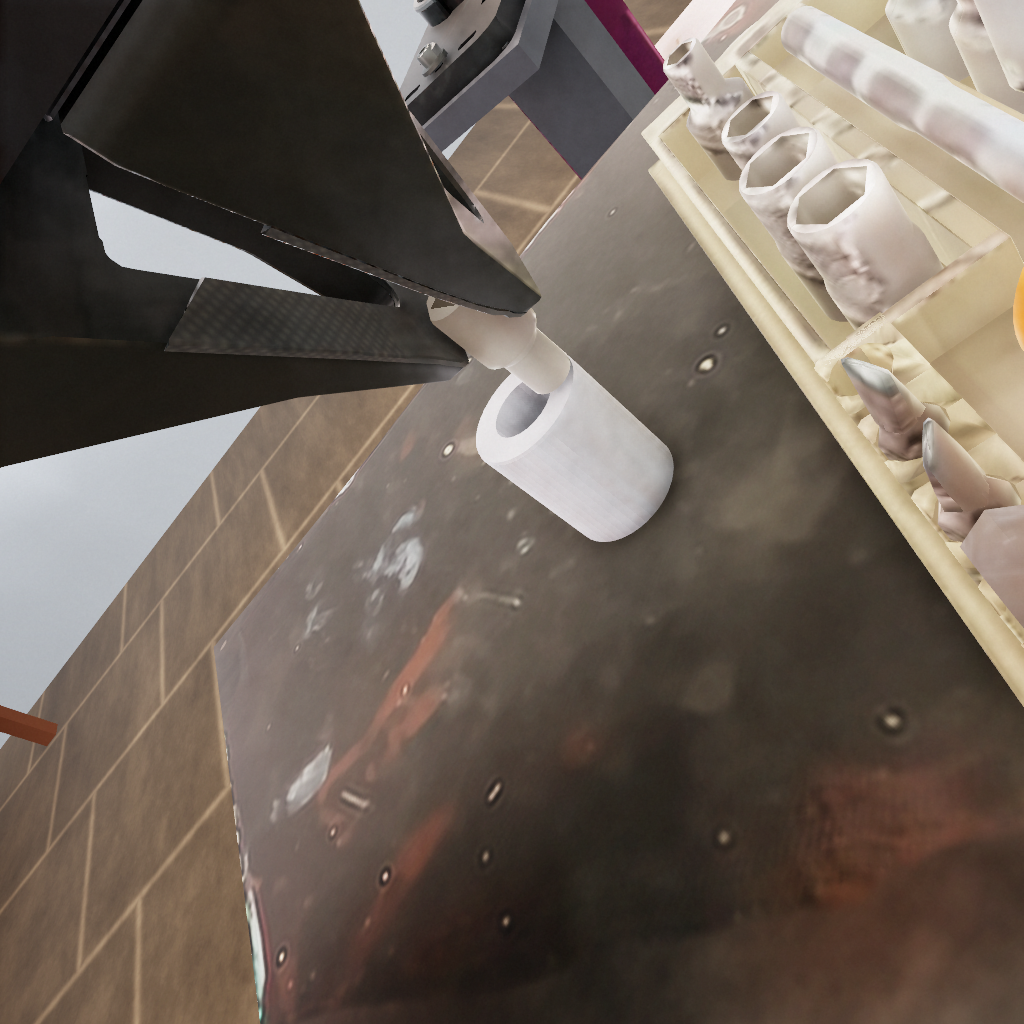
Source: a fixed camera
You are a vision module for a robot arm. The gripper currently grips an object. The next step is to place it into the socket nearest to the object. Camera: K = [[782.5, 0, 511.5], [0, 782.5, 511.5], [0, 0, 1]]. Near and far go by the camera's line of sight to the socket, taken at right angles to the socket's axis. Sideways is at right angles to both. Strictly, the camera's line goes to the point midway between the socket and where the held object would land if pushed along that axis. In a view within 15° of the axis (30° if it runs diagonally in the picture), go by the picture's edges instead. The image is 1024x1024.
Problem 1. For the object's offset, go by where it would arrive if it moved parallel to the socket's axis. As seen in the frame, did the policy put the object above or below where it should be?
Above
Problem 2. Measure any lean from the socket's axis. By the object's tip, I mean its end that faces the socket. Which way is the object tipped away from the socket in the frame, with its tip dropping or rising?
rising
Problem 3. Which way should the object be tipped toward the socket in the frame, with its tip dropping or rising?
dropping
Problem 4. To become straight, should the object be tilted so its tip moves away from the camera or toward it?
It should be tilted so its tip moves toward the camera.
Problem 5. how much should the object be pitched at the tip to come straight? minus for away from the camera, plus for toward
+6°
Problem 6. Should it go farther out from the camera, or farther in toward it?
Farther out from the camera, 1.7 mm.
